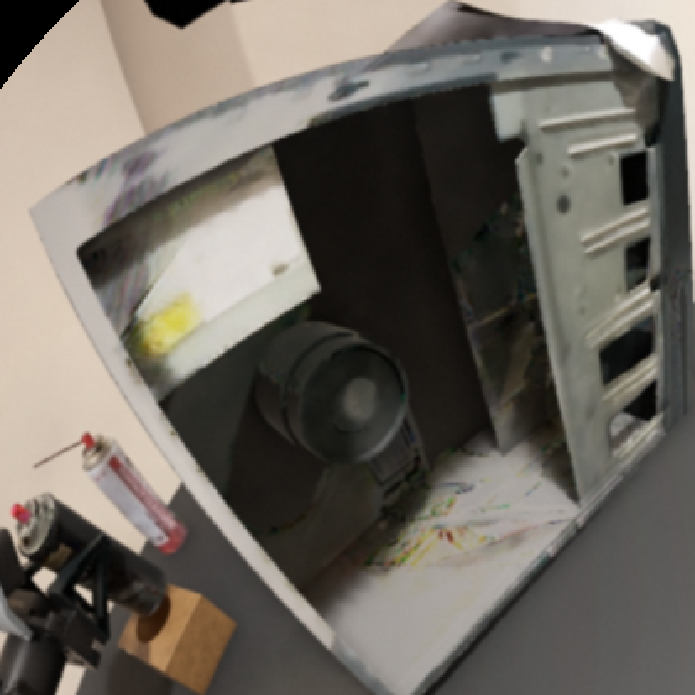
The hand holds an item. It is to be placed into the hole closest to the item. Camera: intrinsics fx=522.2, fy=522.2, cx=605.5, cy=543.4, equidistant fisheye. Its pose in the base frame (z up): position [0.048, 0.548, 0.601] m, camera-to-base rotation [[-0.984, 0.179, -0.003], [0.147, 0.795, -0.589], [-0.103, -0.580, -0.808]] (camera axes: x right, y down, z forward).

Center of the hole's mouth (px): [152, 617]
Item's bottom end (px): [147, 590]
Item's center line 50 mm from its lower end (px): [117, 574]
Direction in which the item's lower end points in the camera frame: [-0.13, 0.37, 0.92]
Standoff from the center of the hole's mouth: 10.2 mm
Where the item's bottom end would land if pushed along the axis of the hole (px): [154, 596]
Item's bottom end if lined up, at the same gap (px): [145, 612]
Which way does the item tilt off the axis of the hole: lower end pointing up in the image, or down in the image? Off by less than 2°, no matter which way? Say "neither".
Up
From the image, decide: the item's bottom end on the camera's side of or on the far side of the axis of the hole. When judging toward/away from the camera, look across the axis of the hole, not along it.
Far side
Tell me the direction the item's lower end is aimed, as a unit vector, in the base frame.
[0.19, -0.27, -0.94]
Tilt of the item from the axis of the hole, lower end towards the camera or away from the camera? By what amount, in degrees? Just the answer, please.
Away, 17.2°
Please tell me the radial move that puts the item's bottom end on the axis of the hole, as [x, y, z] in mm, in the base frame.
[-9.7, 26.0, 0.0]
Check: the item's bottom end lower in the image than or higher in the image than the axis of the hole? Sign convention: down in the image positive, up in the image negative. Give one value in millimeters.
-18.4
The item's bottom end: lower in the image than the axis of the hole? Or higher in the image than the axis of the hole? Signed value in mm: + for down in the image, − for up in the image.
-18.4
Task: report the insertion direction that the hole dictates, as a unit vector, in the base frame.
[0.00, 0.00, -1.00]
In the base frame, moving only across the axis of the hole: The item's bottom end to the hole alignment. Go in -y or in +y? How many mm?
+y, 26.0 mm
